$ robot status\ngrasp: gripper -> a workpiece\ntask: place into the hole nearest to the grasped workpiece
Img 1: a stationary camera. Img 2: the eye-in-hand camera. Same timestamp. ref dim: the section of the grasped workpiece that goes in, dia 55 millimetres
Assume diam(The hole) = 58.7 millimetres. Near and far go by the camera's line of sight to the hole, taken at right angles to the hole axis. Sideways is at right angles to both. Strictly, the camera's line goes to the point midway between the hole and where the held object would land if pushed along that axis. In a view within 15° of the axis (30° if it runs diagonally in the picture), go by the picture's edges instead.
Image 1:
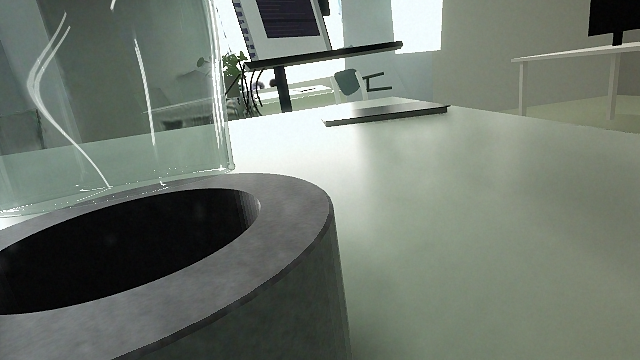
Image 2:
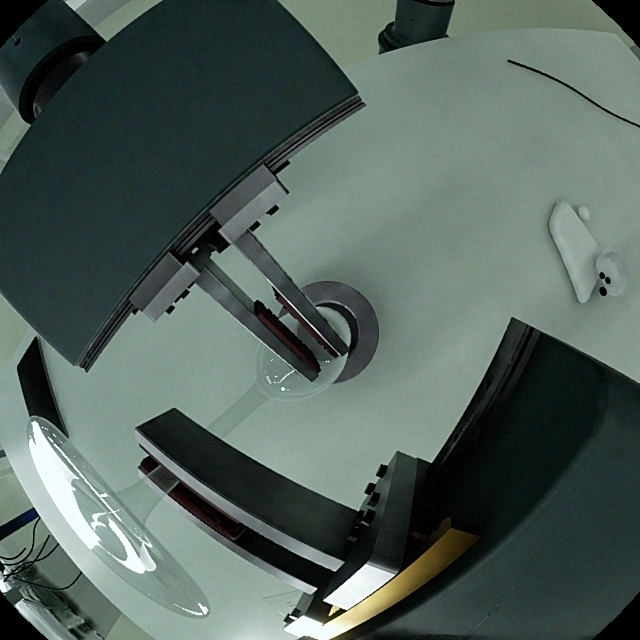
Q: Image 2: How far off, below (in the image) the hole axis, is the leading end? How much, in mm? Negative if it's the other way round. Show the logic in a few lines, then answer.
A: Leading end at [322, 335], hole at [326, 333]
Gap along the axis ≈ 8.0 mm
Pushed straight in, it lands at [323, 335]
Its miss has a component of 1.9 px down in the image
Scale that way ≈ 1.14 px/mm
Offset = 1.9 / 1.14 = 1.7 mm
So: 1.7

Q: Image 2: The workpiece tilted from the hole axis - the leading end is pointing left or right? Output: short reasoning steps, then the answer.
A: Leading end at [322, 335]
50 mm back along its center line: [303, 352]
If it were straight, that would be at [316, 337]
The difference has a component of 13.1 px left
At about 1.45 px/mm, that's 13.1 / 1.45 = 9.0 mm
Its back end leans asin(9.0 / 50) = 10° that way, so its leading end points right
So: Right

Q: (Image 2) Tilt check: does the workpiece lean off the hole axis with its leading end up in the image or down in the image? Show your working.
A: Leading end at [322, 335]
50 mm back along its center line: [303, 352]
If it were straight, that would be at [316, 337]
The difference has a component of 14.9 px down in the image
At about 1.46 px/mm, that's 14.9 / 1.46 = 10.2 mm
Its back end leans asin(10.2 / 50) = 12° that way, so its leading end points up in the image
So: Up
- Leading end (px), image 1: [129, 192]
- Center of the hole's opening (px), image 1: [132, 230]
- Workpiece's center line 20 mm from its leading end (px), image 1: [109, 108]
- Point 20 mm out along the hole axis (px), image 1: [105, 144]
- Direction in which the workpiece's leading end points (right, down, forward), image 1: [0.22, 0.98, 0.02]
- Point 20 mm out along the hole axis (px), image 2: [324, 333]
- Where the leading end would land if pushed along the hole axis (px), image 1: [139, 224]
